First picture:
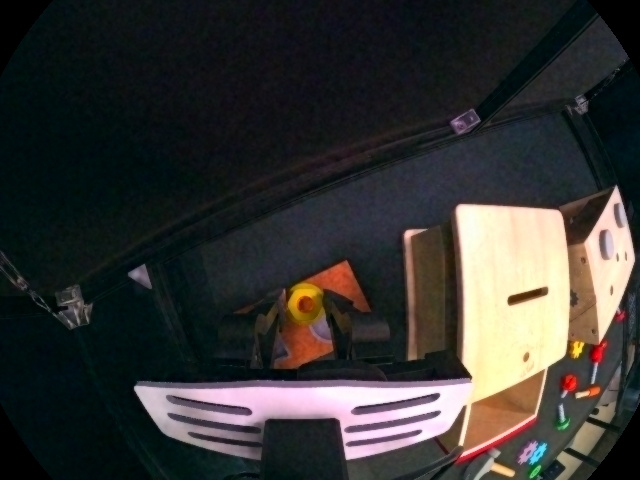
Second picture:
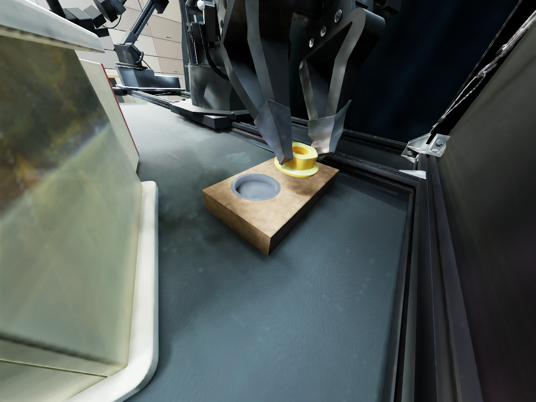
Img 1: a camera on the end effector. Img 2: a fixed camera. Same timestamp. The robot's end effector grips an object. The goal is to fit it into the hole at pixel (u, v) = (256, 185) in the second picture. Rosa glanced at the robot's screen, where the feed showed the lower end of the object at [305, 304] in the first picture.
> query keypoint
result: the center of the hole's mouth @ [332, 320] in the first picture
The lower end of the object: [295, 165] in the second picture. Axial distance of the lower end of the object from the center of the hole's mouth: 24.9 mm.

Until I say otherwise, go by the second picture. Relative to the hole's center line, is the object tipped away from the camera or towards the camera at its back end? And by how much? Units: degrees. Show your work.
Leading end at [295, 165]
10 mm back along its center line: [299, 153]
If it were straight, that would be at [298, 152]
The difference has a component of 0.4 px towards the camera
At about 0.51 px/mm, that's 0.4 / 0.51 = 0.8 mm
Its back end leans asin(0.8 / 10) = 5° that way, so its leading end points away from the camera
Answer: Towards, 5 degrees

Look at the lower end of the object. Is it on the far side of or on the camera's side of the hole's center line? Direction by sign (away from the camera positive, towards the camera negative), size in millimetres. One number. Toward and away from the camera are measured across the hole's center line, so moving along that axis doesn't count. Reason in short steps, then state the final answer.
Leading end at [295, 165], hole at [256, 185]
Gap along the axis ≈ 24.9 mm
Pushed straight in, it lands at [290, 191]
Its miss has a component of 1.6 px towards the camera
Scale that way ≈ 0.62 px/mm
Offset = 1.6 / 0.62 = 2.6 mm
Answer: -2.6

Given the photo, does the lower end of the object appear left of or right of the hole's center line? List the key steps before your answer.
Leading end at [295, 165], hole at [256, 185]
Gap along the axis ≈ 24.9 mm
Pushed straight in, it lands at [290, 191]
Its miss has a component of 34.8 px right
Scale that way ≈ 1.12 px/mm
Offset = 34.8 / 1.12 = 31.1 mm
Answer: Right
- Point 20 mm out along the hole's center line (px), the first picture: [335, 324]
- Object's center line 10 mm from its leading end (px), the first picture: [305, 304]
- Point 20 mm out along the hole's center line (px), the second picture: [256, 165]
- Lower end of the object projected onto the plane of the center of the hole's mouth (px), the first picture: [305, 301]

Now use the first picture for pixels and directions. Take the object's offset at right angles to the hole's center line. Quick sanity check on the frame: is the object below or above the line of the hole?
Above
